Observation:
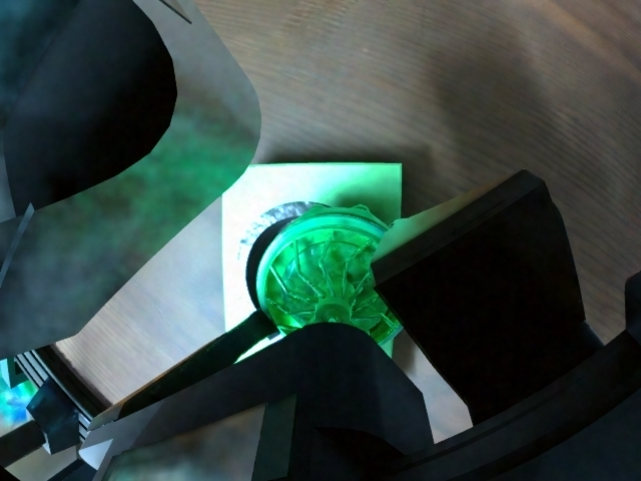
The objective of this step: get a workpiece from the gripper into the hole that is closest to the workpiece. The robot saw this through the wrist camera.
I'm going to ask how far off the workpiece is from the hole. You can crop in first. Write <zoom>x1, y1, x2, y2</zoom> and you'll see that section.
<zoom>260, 150, 590, 480</zoom>
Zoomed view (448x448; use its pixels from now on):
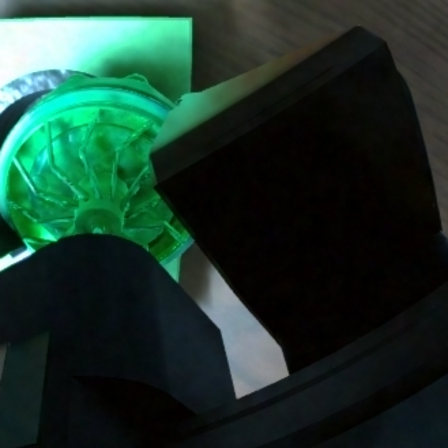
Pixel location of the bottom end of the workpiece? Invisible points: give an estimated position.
[107, 157]
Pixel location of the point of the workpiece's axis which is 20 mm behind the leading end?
[102, 193]
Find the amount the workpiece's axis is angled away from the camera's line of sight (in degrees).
25
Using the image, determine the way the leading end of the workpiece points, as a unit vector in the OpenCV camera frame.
[0.11, -0.35, 0.93]
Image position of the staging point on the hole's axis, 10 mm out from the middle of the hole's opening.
[47, 184]
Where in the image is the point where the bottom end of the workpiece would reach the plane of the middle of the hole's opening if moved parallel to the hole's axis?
[111, 152]
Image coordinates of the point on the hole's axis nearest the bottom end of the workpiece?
[50, 182]
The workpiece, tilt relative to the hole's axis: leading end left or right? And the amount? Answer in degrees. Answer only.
7° left
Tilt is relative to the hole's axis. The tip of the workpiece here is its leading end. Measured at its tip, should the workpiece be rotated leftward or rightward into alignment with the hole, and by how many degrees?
Rightward, 7°
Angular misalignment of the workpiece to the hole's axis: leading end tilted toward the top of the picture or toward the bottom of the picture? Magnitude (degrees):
15° up
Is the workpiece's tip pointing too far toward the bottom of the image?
No
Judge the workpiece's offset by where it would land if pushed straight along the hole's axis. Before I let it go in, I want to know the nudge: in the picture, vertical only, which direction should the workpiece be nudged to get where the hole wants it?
Down
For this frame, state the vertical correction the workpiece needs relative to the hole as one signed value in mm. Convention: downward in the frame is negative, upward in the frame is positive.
-7.9 mm
